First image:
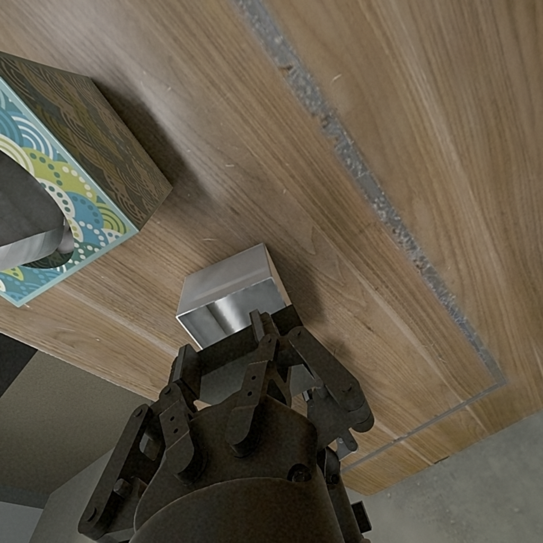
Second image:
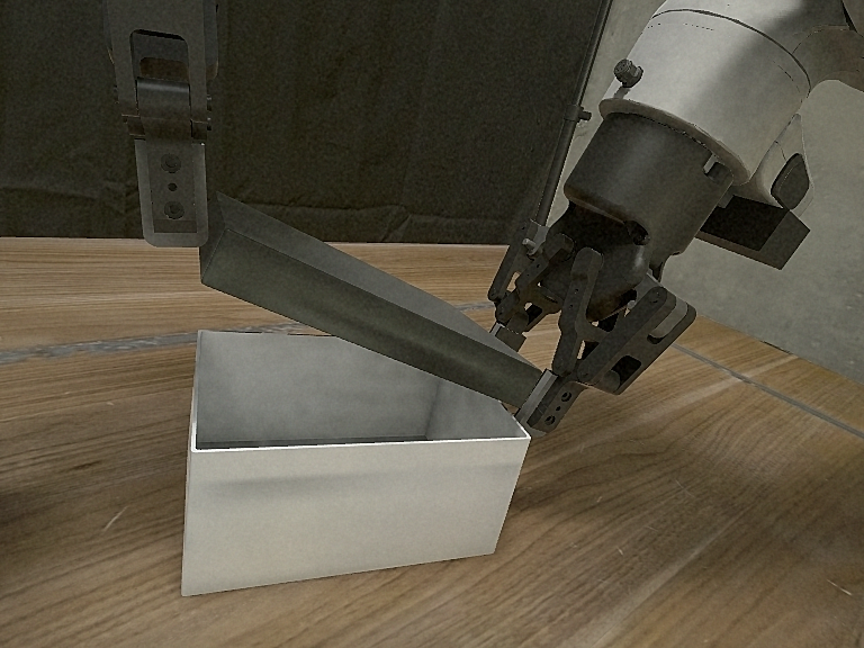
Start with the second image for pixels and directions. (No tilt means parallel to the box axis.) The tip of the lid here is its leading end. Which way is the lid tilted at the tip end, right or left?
Left
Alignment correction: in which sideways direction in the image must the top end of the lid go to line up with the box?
Left
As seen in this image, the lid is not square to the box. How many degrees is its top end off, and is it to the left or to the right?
17 degrees, to the right
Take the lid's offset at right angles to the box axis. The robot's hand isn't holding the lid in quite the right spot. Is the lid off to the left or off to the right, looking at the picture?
It's off to the left.
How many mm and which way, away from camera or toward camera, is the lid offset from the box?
6.7 mm away from the camera.
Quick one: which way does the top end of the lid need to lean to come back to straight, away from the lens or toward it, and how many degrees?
Toward the lens, 12°
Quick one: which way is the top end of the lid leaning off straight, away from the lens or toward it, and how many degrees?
Away from the lens, 12°
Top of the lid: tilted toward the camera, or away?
Away
